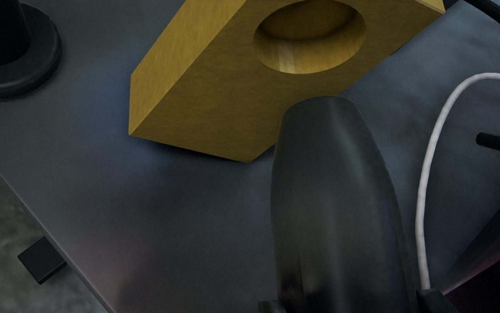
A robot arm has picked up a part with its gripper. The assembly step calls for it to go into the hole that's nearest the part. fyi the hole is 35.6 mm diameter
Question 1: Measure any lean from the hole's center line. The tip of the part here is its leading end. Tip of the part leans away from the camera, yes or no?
No
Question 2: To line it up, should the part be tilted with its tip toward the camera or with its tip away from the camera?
Tilt it 3.8° with its tip away from the camera.
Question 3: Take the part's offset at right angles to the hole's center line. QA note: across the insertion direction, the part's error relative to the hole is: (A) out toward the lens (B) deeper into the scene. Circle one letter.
B
